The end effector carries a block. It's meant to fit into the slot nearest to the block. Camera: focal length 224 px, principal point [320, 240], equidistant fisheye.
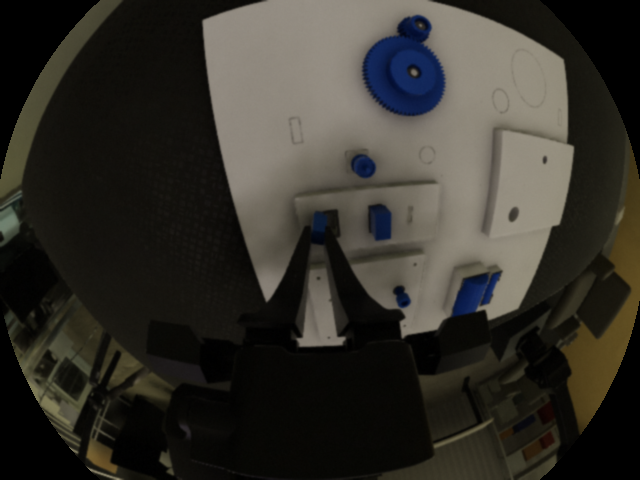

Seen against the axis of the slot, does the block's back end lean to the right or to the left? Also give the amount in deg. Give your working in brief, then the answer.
Leading end at [317, 222]
20 mm back along its center line: [317, 233]
If it were straight, that would be at [317, 234]
The difference has a component of 0.3 px to the right
At about 1.47 px/mm, that's 0.3 / 1.47 = 0.2 mm
Its back end leans asin(0.2 / 20) = 1° that way, so its leading end points to the left
Answer: 1° right
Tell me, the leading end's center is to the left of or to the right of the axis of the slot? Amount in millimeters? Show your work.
Leading end at [317, 222], slot at [331, 224]
Gap along the axis ≈ 1.6 mm
Pushed straight in, it lands at [317, 221]
Its miss has a component of 13.9 px to the left
Scale that way ≈ 1.3 px/mm
Offset = 13.9 / 1.3 = 10.7 mm
Answer: 10.7 mm left
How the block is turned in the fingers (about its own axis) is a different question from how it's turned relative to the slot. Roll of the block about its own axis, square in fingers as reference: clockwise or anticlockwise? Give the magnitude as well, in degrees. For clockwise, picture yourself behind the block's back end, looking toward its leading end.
12° clockwise
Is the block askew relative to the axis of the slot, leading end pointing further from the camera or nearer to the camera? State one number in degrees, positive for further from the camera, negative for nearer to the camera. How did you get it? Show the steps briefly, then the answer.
If it were straight, the block would be seen about 24° from end-on
It's seen about 23° from end-on
Its back end leans 24 - 23 = 1° nearer to the camera, so its leading end points further from the camera
Answer: 1
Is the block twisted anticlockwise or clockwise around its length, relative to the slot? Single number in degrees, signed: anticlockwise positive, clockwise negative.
-19
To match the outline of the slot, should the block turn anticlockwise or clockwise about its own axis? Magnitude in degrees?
19° anticlockwise
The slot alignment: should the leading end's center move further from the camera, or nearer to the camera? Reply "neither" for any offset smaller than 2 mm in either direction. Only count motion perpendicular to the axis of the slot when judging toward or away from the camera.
further
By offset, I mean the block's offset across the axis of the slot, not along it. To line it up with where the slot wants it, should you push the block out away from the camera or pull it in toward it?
Push out
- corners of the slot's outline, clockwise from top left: [325, 213], [335, 212], [337, 235], [327, 236]
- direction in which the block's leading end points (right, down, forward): [-0.04, -0.46, 0.89]
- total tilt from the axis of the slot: 2°
